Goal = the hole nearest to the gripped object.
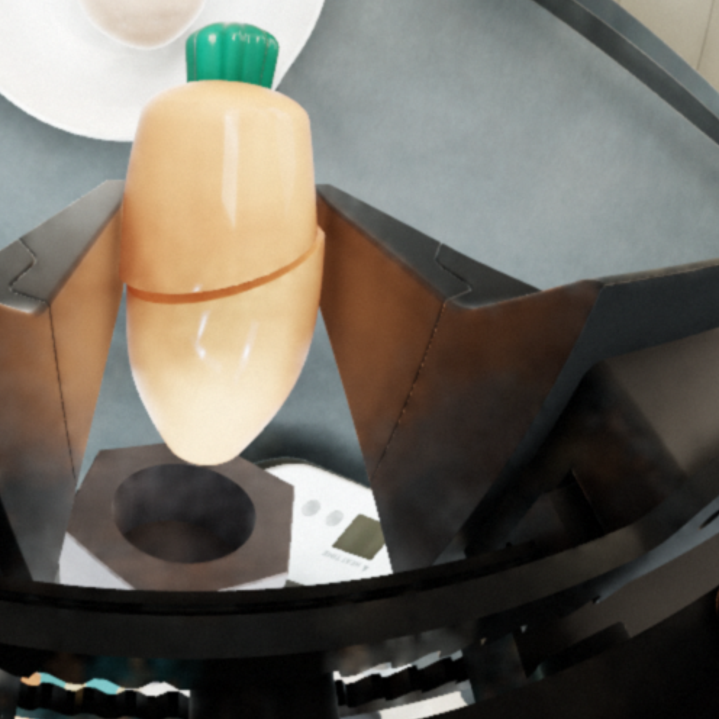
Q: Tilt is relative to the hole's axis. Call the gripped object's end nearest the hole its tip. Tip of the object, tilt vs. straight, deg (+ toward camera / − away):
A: 12°
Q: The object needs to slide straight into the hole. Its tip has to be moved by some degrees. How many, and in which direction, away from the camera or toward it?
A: 12 degrees, away from the camera.
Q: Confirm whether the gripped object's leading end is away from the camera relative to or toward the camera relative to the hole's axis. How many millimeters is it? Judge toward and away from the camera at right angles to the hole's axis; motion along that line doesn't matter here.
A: toward, 17.2 mm
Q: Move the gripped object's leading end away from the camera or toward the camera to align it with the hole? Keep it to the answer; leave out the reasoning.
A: away
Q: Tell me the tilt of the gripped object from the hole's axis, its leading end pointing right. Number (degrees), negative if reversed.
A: 2
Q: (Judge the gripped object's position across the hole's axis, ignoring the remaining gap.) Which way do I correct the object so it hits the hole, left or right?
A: left
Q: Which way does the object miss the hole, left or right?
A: right
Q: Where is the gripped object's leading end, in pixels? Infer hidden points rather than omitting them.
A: (202,460)
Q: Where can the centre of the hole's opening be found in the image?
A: (184,509)
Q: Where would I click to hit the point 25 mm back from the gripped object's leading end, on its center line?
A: (214,347)
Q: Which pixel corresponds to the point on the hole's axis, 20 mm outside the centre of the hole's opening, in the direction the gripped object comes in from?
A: (192,455)
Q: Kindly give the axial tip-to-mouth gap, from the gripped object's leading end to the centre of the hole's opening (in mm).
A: 34.4 mm
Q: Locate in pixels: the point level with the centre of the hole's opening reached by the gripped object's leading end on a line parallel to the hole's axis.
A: (185,559)
